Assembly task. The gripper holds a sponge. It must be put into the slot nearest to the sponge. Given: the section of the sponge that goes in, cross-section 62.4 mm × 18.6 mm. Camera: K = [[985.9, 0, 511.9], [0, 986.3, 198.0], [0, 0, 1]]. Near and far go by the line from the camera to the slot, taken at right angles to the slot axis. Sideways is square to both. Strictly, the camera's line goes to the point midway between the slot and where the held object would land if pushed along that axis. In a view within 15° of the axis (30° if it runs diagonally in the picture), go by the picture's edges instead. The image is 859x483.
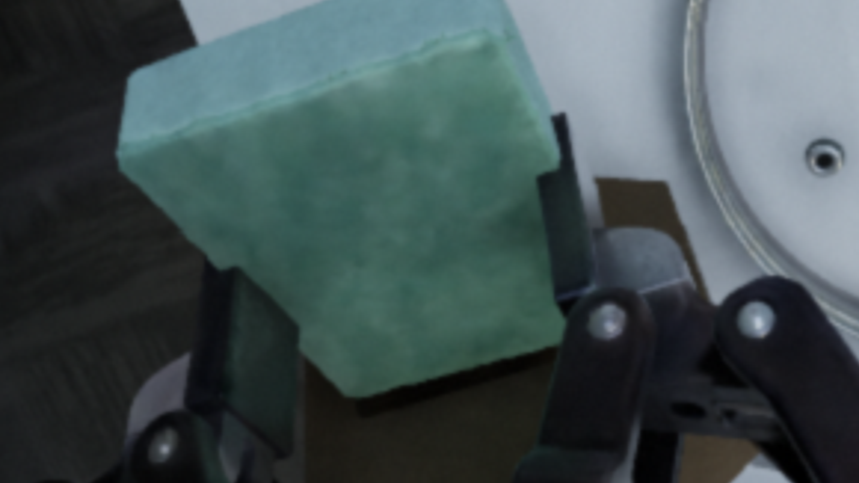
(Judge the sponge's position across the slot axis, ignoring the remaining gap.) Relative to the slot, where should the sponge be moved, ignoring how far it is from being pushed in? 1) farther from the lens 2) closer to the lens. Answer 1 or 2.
1
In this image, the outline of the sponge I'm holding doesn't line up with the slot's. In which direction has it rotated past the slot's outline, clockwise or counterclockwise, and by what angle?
Clockwise, 2°.
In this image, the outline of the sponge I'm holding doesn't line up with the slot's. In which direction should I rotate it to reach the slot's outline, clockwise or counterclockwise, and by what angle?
Counterclockwise, 2°.
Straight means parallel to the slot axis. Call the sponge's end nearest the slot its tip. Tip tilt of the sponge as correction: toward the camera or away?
As correction, the tip should be tilted 2° toward the camera.
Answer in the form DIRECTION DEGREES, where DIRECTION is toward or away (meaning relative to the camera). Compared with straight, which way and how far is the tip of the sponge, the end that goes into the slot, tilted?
away 2
